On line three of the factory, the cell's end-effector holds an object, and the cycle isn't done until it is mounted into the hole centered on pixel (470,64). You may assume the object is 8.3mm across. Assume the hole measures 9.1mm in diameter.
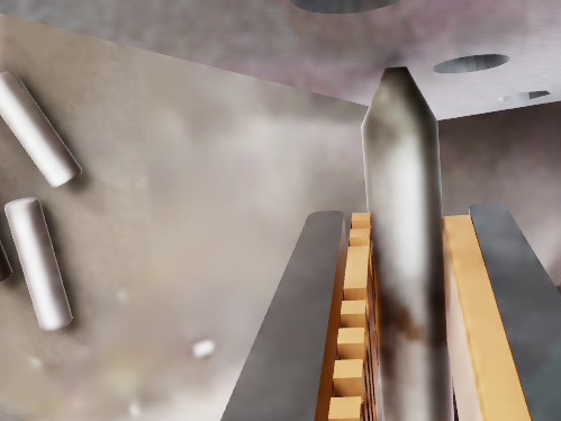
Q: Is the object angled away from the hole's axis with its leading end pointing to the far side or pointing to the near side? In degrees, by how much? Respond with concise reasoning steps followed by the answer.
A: If it were straight, the object would be seen about 78° from end-on
It's seen about 87° from end-on
Its tail end leans 87 - 78 = 9° to the far side, so its leading end points to the near side
=> Near side, 9°
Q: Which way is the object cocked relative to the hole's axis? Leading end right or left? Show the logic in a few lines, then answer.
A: Leading end at (395,67)
30 mm back along its center line: (412,331)
If it were straight, that would be at (423,343)
The difference has a component of 12.4 px left
At about 8.92 px/mm, that's 12.4 / 8.92 = 1.4 mm
Its tail end leans asin(1.4 / 30) = 3° that way, so its leading end points right
=> Right
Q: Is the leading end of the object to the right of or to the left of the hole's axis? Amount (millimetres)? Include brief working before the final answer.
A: Leading end at (395,67), hole at (470,64)
Gap along the axis ≈ 0.9 mm
Pushed straight in, it lands at (394,59)
Its miss has a component of 74.9 px left
Scale that way ≈ 8.89 px/mm
Offset = 74.9 / 8.89 = 8.4 mm
=> Left, 8.4 mm
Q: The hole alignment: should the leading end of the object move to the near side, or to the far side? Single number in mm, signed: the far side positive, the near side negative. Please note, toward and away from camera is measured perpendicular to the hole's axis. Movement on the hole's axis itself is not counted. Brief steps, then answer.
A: Leading end at (395,67), hole at (470,64)
Gap along the axis ≈ 0.9 mm
Pushed straight in, it lands at (394,59)
Its miss has a component of 15.0 px to the near side
Scale that way ≈ 1.94 px/mm
Offset = 15.0 / 1.94 = 7.7 mm
=> 7.7
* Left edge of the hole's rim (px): (431,69)
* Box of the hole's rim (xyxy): [431, 54, 510, 73]
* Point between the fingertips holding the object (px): (408,270)
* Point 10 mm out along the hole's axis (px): (479,148)
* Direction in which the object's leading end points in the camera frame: [-0.07, -0.98, -0.16]
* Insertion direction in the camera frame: [-0.10, -0.99, 0.00]
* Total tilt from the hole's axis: 9°
